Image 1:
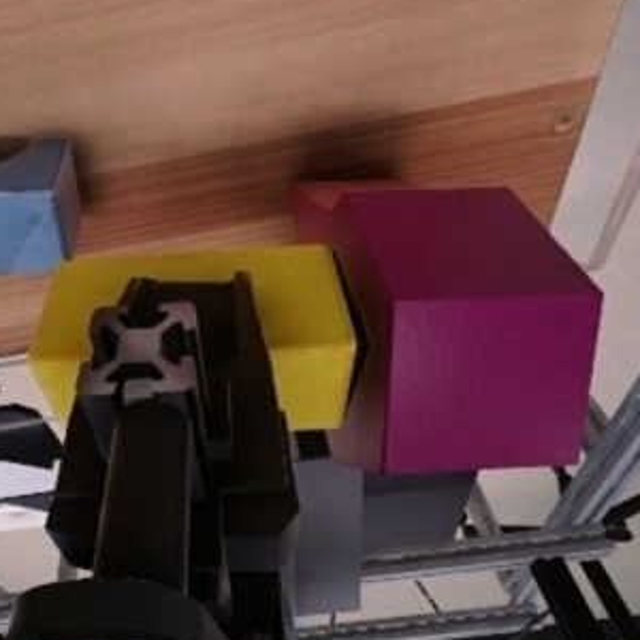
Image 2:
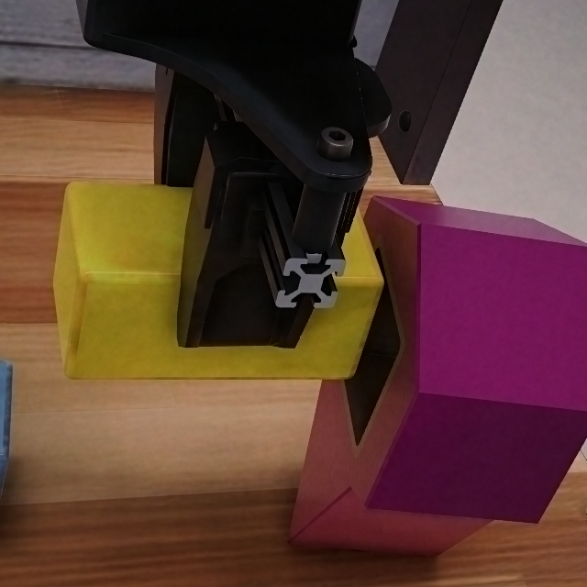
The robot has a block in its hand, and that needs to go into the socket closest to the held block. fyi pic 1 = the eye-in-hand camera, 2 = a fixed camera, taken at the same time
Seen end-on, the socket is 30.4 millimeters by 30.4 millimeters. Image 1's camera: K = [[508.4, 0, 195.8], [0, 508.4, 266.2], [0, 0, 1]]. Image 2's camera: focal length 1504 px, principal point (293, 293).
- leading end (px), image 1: (337, 334)
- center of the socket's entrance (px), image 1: (336, 335)
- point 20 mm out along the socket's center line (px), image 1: (252, 338)
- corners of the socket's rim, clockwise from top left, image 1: (332, 245), (370, 345), (341, 427), (313, 328)
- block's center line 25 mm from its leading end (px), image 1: (219, 341)
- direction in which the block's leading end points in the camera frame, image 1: [1.00, -0.06, -0.08]
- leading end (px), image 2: (355, 285)
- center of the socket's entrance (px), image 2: (367, 346)
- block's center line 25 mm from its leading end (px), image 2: (238, 283)
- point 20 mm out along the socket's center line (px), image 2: (274, 335)
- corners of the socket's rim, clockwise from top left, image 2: (378, 243), (401, 345), (356, 449), (338, 346)
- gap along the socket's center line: 3.7 mm
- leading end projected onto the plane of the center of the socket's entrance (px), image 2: (371, 287)
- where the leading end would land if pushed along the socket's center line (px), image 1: (354, 334)

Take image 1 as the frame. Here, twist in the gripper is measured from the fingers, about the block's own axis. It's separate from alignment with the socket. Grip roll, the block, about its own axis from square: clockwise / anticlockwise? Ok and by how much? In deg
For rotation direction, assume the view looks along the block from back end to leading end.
2 degrees clockwise

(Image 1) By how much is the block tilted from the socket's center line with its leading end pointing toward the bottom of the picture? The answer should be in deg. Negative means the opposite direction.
-1

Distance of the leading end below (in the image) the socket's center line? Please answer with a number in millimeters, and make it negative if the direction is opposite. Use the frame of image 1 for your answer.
-0.1

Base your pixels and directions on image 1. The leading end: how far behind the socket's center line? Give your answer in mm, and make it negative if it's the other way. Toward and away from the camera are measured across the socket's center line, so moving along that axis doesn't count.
-12.4

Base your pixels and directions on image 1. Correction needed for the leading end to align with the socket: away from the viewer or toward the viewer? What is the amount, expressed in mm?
12.4 mm away

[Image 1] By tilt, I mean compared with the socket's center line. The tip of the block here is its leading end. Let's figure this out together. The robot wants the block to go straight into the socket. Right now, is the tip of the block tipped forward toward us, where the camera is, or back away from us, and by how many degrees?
Forward toward us, 6 degrees.

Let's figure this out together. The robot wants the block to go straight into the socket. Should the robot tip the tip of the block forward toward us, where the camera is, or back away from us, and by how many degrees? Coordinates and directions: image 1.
Back away from us, 6 degrees.

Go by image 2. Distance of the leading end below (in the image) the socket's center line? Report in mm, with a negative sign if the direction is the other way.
-12.2

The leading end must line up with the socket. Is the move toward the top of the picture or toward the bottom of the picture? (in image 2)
down
